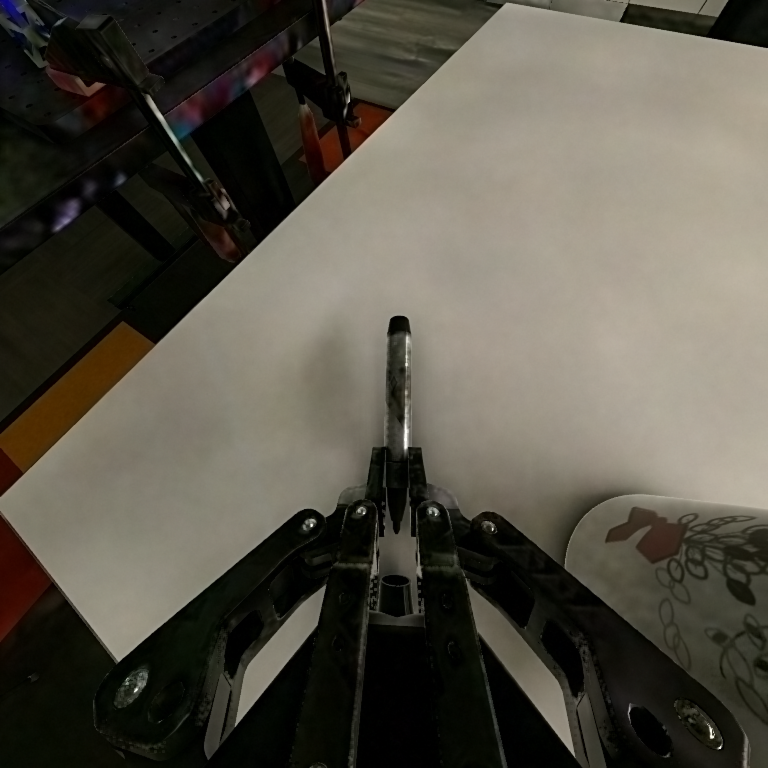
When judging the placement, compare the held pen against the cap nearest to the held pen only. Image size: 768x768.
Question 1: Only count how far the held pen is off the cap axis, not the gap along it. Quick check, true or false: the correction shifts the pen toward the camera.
False
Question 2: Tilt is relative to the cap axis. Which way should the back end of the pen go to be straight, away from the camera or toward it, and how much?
Away from the camera, 8 degrees.
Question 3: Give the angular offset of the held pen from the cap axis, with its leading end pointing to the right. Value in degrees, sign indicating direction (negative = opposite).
0
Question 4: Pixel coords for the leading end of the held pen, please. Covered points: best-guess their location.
(396, 534)
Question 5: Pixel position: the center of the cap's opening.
(395, 580)
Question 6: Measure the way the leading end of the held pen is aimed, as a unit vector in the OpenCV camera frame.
[-0.03, 0.98, -0.22]
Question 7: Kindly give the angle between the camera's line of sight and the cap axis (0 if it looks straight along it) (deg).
72°
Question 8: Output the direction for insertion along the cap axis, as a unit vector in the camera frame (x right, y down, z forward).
[-0.04, 0.94, -0.34]
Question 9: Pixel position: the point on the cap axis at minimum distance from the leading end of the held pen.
(396, 532)
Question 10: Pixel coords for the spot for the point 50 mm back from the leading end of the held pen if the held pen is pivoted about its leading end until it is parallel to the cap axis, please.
(398, 436)
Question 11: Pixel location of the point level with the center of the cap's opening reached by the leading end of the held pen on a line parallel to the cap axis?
(395, 583)
